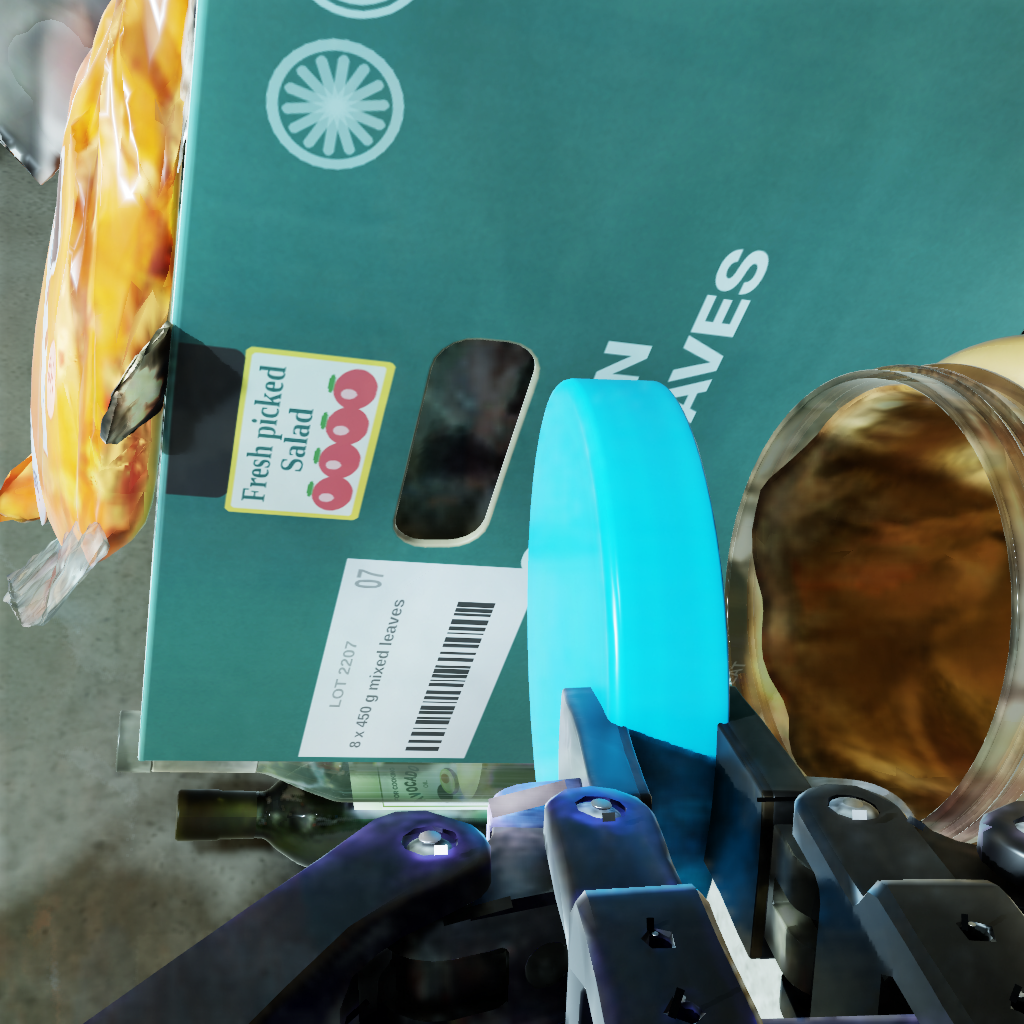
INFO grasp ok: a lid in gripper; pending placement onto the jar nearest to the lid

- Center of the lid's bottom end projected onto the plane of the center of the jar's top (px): (817, 657)
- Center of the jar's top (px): (840, 603)
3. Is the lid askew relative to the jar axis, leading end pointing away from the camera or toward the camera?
Toward
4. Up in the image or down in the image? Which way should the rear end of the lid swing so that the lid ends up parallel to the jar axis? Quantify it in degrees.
Up, 3.6 degrees
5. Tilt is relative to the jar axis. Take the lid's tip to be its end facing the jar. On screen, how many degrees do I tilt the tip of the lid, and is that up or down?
3.6°, down
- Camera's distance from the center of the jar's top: 21.1 cm
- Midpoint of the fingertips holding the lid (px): (648, 749)
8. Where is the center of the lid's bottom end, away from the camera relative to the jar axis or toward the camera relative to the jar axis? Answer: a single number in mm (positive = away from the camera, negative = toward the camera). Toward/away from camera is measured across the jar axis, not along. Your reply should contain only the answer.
7.2
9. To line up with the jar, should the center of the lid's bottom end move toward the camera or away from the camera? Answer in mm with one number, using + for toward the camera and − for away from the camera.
7.2
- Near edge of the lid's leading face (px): (730, 668)
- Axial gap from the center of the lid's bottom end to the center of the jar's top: 33.5 mm
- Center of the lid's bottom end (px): (650, 651)
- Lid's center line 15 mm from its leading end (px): (564, 653)
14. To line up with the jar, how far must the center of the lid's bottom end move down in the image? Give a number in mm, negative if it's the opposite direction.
-9.8
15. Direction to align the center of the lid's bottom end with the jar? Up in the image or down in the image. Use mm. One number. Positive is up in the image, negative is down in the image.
9.8
